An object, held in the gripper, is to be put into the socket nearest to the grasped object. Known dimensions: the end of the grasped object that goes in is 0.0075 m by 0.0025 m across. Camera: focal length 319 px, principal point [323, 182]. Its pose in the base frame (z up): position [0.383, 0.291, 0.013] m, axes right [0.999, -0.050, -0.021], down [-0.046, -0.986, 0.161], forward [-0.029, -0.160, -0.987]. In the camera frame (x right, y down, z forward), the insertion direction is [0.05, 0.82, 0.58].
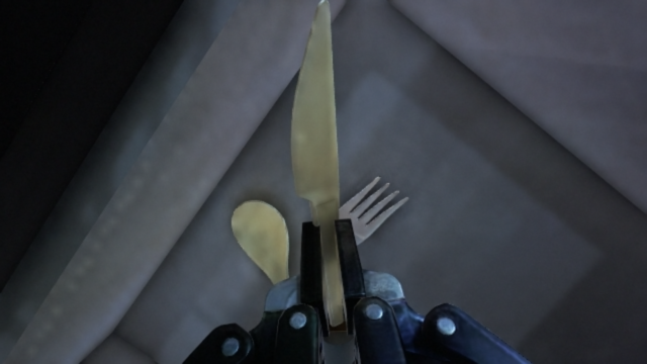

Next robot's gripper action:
Turn the object 26° clockwise, as seen from its back end. Then slide it straight in.
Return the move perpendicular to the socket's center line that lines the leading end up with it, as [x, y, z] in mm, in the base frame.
[-0.1, 0.0, 0.0]
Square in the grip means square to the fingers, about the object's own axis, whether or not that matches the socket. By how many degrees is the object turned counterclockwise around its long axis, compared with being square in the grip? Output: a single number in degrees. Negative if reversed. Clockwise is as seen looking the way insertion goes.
22
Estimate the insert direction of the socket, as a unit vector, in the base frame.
[0.00, -0.90, -0.44]
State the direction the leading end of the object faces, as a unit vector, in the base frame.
[0.02, -0.89, -0.45]
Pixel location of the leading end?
[336, 323]
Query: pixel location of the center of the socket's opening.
[336, 325]
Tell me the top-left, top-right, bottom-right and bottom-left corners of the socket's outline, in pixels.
[326, 321], [346, 320], [347, 330], [326, 331]
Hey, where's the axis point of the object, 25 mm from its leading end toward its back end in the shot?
[334, 295]
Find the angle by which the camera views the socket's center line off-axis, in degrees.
31
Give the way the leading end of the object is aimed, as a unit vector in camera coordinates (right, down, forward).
[0.07, 0.81, 0.59]
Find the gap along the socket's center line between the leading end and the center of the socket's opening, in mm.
2.1
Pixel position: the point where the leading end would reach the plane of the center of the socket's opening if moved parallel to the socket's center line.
[336, 325]
